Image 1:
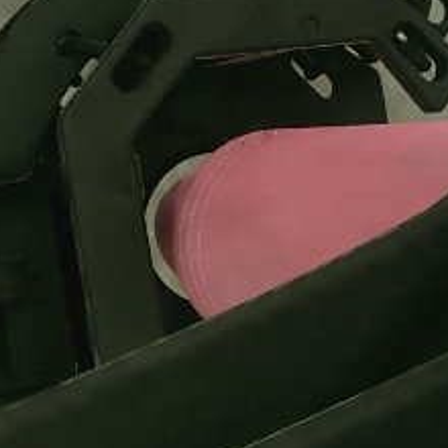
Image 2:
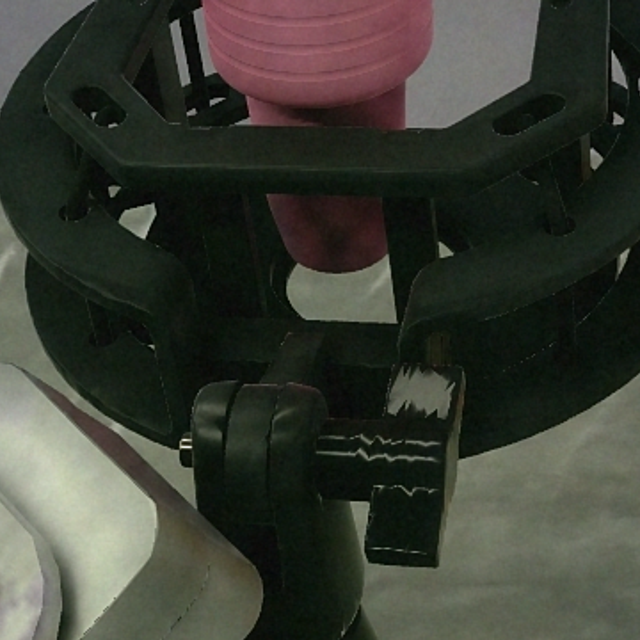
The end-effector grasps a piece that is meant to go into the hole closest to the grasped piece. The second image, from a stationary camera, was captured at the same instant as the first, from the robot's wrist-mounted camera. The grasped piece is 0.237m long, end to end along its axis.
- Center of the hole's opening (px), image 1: [222, 228]
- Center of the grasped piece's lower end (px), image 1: [197, 224]
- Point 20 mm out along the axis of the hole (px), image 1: [259, 233]
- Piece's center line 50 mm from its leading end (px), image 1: [310, 244]
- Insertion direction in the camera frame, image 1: [-0.31, 0.02, 0.95]
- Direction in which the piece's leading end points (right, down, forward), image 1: [-0.32, 0.00, 0.95]
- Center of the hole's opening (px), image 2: [369, 260]
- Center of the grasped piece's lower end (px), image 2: [340, 244]
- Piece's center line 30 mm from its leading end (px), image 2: [325, 78]
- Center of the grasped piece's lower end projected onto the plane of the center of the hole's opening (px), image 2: [346, 288]
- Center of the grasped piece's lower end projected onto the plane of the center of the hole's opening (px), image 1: [183, 223]
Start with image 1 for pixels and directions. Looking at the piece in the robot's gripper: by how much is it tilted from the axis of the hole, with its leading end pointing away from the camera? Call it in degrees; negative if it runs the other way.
-1
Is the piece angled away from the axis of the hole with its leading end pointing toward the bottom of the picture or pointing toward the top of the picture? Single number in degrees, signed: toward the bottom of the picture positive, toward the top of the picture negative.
-1
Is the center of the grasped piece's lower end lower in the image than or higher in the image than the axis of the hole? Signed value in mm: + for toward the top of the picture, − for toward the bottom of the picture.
+0.2
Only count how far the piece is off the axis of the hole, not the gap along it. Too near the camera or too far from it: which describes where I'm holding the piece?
Too near the camera.
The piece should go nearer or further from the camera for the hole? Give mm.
Further, 7.3 mm.
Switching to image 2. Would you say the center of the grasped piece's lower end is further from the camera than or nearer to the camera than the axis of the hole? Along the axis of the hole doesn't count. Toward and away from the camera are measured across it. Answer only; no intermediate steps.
Nearer
